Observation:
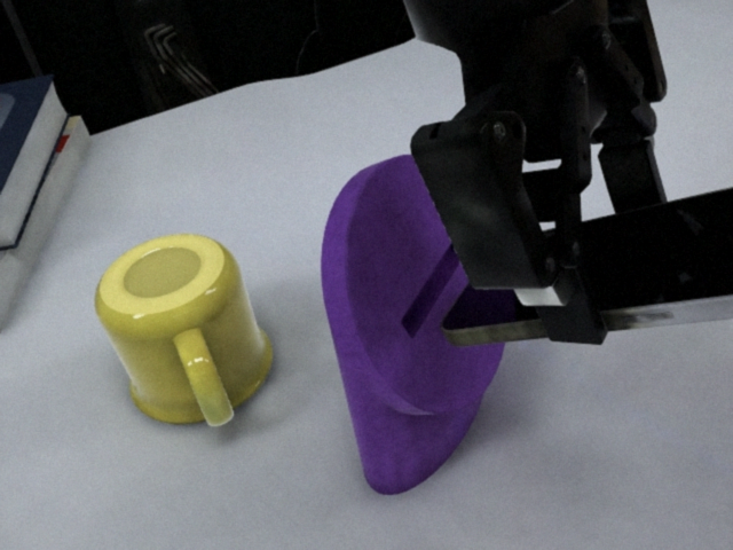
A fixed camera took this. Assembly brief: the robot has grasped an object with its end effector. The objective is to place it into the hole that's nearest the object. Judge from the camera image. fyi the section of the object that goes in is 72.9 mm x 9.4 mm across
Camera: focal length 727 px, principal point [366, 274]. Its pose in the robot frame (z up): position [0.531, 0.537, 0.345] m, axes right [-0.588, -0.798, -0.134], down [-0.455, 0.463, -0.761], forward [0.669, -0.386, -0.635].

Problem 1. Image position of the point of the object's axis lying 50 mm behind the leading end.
[559, 276]
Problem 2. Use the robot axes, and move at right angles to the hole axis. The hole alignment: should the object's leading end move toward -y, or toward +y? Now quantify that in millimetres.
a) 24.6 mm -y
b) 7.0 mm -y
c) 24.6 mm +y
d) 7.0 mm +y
b
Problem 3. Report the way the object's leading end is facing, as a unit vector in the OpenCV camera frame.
[-0.67, 0.15, 0.73]
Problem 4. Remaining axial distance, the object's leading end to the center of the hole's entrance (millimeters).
21.9 mm
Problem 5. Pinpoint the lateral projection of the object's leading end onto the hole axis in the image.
[473, 274]
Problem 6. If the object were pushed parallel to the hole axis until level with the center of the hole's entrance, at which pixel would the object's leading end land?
[434, 298]
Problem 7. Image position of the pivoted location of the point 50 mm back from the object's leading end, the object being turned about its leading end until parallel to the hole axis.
[564, 276]
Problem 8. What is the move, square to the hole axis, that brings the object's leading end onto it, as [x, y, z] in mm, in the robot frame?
[5.4, -7.0, 3.5]
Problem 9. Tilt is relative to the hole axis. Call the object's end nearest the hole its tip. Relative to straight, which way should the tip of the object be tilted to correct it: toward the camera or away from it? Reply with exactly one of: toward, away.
toward
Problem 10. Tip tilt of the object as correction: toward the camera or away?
As correction, the tip should be tilted 5° toward the camera.
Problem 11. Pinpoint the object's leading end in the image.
[470, 292]
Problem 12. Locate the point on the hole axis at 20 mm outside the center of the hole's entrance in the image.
[470, 275]
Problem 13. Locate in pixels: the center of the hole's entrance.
[437, 281]
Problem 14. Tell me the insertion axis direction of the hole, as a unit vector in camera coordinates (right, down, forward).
[-0.73, 0.16, 0.67]
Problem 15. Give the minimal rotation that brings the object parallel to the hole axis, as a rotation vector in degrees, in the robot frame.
[3, -2, 3]
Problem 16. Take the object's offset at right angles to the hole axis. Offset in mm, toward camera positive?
5.1 mm
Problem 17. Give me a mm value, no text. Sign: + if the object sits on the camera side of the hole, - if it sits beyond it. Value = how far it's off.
5.1
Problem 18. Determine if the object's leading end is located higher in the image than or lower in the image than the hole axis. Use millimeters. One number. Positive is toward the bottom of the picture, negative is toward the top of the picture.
8.0
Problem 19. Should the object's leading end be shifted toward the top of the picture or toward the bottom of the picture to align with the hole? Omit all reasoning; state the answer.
Up
